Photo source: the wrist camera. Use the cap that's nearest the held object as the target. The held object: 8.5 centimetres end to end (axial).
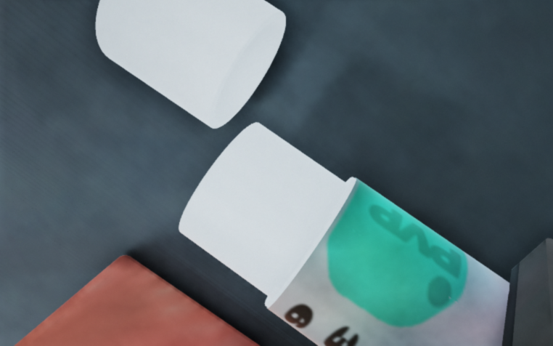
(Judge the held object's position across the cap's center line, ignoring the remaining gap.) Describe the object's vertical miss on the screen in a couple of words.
Too far down
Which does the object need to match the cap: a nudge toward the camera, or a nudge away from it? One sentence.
It needs a nudge away from the camera.
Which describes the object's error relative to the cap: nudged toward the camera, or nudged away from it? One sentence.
It's nudged toward the camera.
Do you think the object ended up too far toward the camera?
Yes
